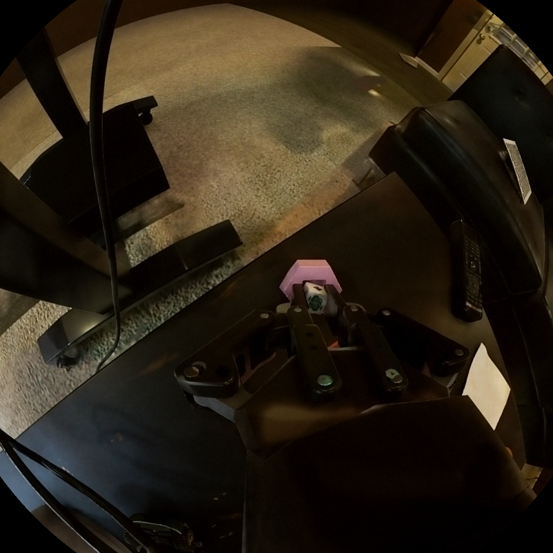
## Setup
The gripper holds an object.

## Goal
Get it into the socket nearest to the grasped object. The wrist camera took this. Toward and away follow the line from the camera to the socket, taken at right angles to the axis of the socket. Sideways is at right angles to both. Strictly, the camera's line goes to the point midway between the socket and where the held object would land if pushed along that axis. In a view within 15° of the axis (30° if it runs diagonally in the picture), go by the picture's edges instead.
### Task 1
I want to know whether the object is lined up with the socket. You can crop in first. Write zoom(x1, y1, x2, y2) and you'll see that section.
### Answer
zoom(260, 240, 360, 340)
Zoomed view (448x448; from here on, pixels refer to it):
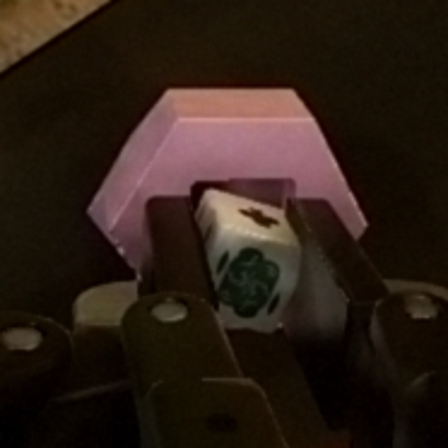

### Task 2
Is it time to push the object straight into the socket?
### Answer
Not yet. Turn the object 19 deg anticlockwise, as seen from its tail end. Move the object 2.0 mm to the right. Then push it straight in.

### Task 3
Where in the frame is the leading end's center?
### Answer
[232, 239]

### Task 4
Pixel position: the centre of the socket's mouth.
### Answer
[240, 229]

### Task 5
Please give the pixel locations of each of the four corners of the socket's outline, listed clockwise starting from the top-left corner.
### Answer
[189, 178], [297, 177], [288, 277], [185, 279]

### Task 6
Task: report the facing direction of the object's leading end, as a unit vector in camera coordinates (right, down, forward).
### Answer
[-0.01, -0.36, 0.93]

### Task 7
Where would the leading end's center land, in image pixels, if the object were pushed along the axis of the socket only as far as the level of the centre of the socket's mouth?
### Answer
[230, 235]

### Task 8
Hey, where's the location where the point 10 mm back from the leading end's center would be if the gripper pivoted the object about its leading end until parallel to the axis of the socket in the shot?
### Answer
[241, 265]

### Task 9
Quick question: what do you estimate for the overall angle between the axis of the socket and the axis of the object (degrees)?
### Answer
1
